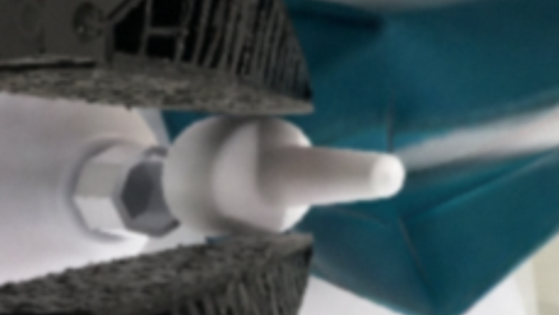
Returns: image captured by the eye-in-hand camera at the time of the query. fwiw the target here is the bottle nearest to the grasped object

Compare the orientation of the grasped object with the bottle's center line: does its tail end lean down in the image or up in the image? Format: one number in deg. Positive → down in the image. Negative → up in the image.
-1
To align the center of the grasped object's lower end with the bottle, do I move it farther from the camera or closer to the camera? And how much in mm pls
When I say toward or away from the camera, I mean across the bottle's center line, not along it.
Closer, 7 mm
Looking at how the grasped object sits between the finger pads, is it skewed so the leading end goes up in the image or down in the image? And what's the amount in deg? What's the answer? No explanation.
0°
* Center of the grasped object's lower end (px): (216, 176)
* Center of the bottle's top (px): (156, 192)
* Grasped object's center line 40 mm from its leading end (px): (380, 175)
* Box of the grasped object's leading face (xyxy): [159, 116, 268, 237]
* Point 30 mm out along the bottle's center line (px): (271, 196)
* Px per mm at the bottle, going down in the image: 6.4
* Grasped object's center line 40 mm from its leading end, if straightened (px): (380, 180)
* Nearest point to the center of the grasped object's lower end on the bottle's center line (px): (175, 192)
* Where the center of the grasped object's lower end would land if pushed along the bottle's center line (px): (197, 176)
